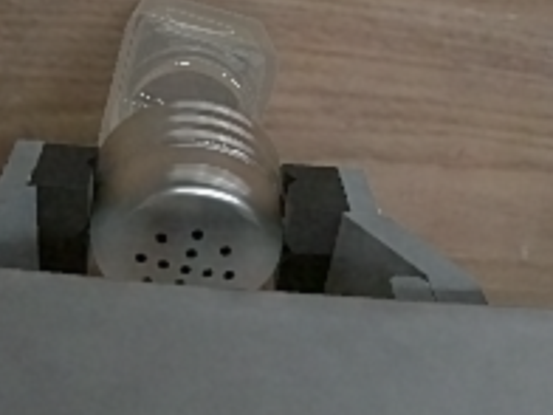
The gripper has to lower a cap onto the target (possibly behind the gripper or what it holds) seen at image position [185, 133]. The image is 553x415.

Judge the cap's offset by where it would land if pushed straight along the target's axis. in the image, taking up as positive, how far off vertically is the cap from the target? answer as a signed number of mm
-3.7 mm
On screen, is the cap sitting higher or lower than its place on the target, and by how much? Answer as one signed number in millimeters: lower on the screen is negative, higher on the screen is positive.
-3.7 mm
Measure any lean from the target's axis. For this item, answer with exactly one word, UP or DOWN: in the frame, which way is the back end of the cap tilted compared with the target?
DOWN
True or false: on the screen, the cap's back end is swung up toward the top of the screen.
False
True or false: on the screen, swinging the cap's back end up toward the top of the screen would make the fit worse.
False
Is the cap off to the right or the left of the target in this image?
The right
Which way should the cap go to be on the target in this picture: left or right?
left
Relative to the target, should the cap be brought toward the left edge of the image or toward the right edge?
It should be brought toward the left edge.
